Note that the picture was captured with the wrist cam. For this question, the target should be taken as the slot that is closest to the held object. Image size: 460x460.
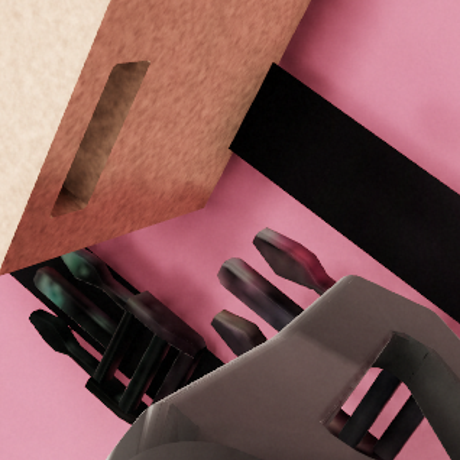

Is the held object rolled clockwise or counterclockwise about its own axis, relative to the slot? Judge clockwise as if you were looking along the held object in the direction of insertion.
counterclockwise

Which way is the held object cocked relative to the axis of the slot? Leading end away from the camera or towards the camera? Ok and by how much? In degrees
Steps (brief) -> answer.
Leading end at (224, 266)
30 mm back along its center line: (385, 398)
If it were straight, that would be at (386, 396)
The difference has a component of 0.5 px away from the camera
At about 0.87 px/mm, that's 0.5 / 0.87 = 0.6 mm
Its rear end leans asin(0.6 / 30) = 1° that way, so its leading end points towards the camera
=> towards, 1 degree

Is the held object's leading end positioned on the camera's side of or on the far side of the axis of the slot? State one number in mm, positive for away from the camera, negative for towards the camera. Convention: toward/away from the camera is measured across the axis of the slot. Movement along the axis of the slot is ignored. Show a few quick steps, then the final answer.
Leading end at (224, 266), slot at (99, 140)
Gap along the axis ≈ 18.1 mm
Pushed straight in, it lands at (136, 195)
Its miss has a component of 62.8 px away from the camera
Scale that way ≈ 3.11 px/mm
Offset = 62.8 / 3.11 = 20.2 mm
=> 20.2

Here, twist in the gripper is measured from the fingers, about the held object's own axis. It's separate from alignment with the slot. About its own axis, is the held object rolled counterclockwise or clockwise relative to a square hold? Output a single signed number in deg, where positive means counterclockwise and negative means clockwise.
7
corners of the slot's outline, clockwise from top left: (114, 63), (152, 59), (85, 208), (48, 219)
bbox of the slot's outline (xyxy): [48, 59, 152, 219]
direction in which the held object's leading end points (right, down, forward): [-0.75, -0.60, 0.28]
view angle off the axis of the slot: 62 degrees
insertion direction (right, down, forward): [-0.75, -0.60, 0.30]
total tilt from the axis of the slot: 1 degree
